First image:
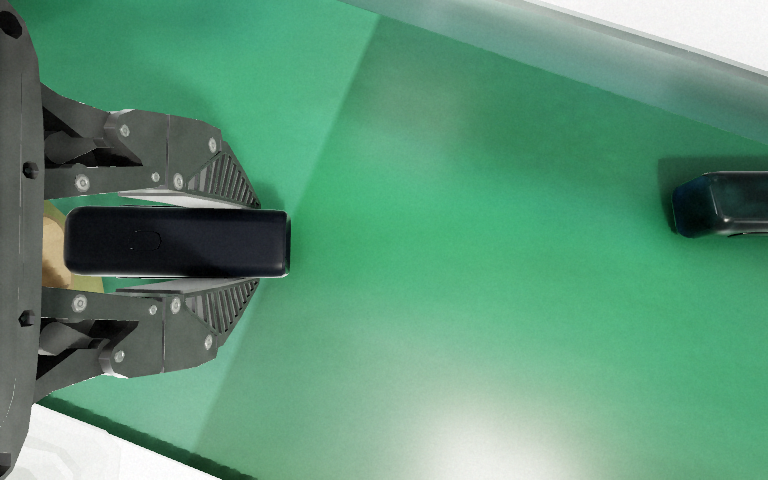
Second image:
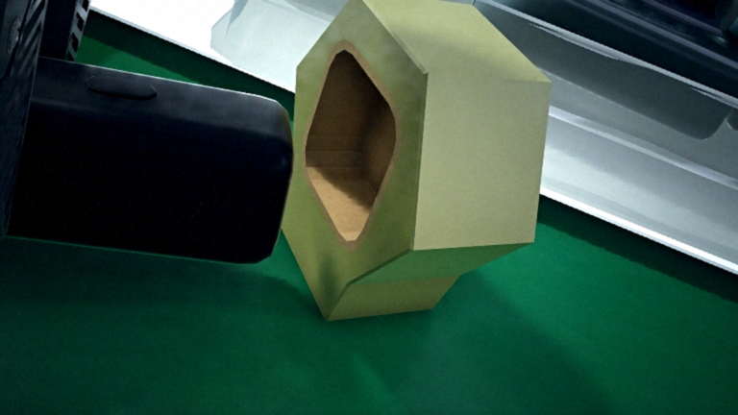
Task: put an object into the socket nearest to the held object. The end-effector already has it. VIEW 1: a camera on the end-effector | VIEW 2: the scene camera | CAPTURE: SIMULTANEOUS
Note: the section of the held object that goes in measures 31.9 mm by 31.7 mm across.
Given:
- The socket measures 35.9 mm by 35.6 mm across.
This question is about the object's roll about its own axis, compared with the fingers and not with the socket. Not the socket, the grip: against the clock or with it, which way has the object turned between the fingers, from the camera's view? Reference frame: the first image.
with

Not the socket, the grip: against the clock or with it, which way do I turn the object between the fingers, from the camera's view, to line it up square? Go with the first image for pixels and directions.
against

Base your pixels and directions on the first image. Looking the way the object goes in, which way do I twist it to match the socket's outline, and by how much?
Clockwise, 9°

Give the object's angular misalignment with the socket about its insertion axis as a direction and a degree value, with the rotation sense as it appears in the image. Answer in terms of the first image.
anticlockwise 9 deg

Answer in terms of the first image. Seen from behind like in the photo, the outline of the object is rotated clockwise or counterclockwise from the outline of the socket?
counterclockwise

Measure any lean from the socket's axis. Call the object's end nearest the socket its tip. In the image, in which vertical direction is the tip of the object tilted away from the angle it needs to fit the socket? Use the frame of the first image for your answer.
Up

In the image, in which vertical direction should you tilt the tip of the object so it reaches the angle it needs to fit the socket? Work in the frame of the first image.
Down

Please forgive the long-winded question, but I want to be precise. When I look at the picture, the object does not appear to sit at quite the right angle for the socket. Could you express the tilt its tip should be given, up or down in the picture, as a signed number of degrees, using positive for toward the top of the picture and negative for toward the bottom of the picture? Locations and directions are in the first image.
-17°

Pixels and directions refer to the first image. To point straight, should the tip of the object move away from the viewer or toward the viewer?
toward

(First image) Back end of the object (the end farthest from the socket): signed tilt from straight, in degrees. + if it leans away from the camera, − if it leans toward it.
-5°

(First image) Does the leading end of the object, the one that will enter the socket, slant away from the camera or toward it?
away

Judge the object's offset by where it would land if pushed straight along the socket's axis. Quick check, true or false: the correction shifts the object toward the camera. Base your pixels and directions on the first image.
True

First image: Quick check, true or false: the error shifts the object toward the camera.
False

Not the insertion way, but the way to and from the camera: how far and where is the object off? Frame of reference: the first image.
9.5 mm too far from the camera
